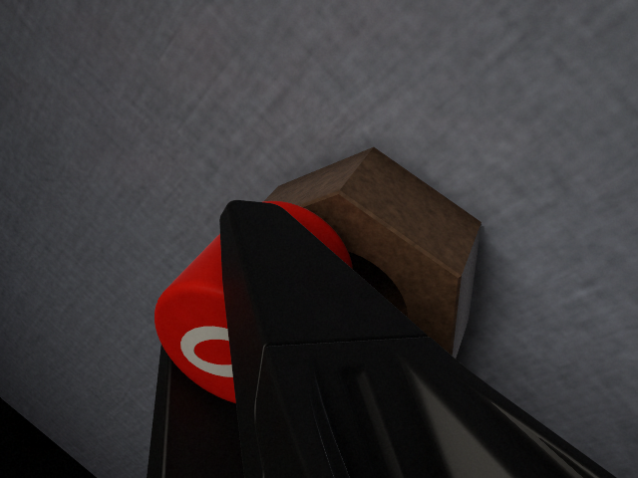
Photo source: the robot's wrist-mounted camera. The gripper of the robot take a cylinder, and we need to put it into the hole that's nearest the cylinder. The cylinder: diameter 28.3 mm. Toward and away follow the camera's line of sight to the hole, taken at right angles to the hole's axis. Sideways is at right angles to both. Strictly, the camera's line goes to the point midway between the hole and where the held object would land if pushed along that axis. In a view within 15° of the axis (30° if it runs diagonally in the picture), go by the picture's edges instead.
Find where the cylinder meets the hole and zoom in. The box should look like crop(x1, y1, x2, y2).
crop(120, 40, 470, 390)
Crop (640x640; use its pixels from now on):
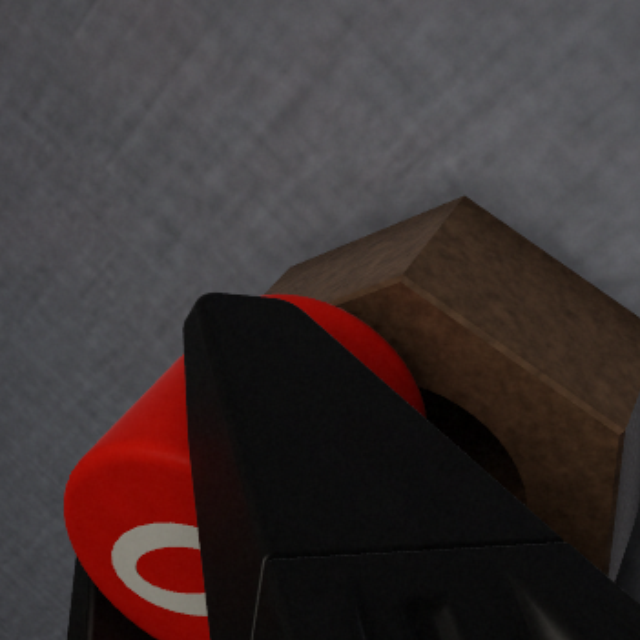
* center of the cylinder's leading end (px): (314, 396)
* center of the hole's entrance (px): (407, 483)
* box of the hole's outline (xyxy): [295, 379, 526, 576]
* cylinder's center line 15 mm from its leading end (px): (254, 476)
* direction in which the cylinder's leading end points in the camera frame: [0.39, -0.54, 0.75]
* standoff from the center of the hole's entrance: 2 mm
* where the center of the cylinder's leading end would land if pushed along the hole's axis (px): (323, 384)
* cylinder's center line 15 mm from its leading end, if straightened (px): (252, 476)
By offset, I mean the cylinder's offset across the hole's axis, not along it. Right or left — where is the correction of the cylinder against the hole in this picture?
Right
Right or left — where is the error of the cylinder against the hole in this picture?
Left
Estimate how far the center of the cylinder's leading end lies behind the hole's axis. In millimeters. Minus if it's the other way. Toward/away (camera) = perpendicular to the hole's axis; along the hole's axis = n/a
-6
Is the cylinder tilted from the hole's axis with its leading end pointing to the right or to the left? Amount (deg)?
1 degree left
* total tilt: 1 degree
